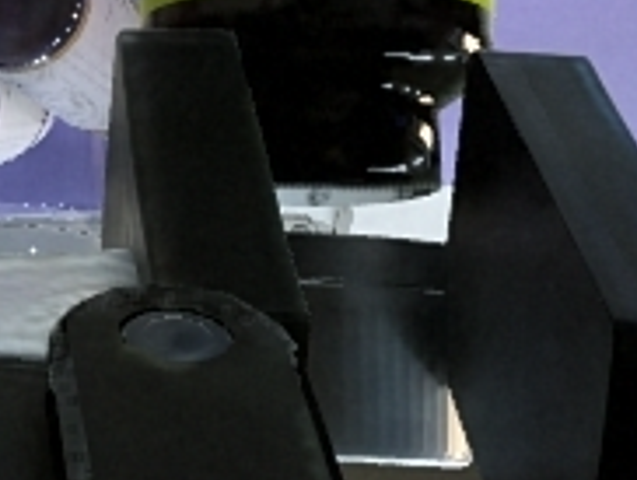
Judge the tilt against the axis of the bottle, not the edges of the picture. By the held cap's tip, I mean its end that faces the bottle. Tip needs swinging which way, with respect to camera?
Away from the camera.
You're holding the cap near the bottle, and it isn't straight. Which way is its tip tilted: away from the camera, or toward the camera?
toward
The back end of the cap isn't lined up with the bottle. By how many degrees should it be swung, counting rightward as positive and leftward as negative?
+2°
